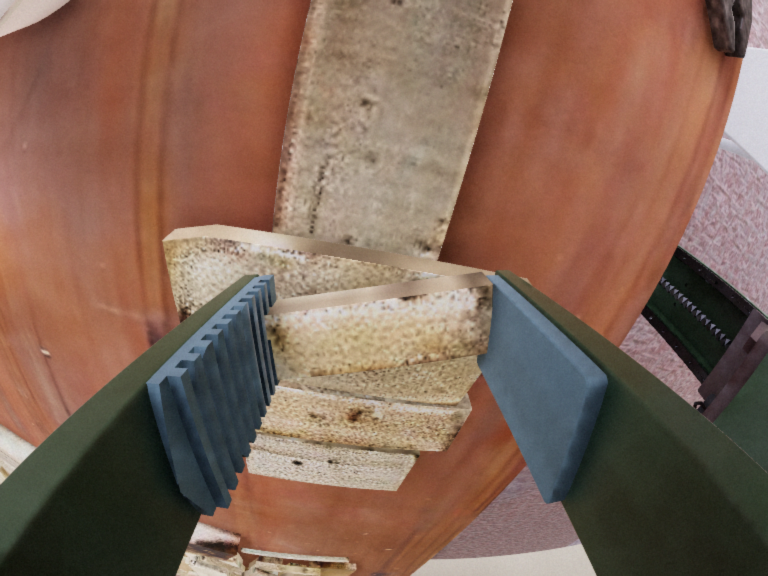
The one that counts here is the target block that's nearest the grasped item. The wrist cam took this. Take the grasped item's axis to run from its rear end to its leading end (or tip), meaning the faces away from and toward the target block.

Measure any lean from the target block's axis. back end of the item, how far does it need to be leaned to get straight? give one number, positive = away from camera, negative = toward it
+9.9°
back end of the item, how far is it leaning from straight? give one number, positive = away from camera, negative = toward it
-9.9°
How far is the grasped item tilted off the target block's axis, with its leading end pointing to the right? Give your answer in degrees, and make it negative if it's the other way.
1.2
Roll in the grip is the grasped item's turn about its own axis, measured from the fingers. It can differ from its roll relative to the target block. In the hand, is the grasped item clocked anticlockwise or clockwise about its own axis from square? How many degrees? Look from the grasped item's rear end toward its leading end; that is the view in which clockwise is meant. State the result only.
Anticlockwise, 7.1°
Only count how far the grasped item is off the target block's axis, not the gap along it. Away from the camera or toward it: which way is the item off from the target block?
toward
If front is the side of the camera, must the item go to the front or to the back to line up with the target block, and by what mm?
To the back, 15 mm.
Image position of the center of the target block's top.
[337, 331]
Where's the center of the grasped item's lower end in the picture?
[378, 318]
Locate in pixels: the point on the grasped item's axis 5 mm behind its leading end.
[378, 328]
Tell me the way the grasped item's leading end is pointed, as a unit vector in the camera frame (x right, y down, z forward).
[-0.03, -0.35, 0.93]
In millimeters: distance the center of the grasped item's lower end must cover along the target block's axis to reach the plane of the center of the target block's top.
14 mm
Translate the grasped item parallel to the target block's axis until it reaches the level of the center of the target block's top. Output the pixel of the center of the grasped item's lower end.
[376, 288]
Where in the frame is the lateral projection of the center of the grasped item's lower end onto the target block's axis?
[334, 364]
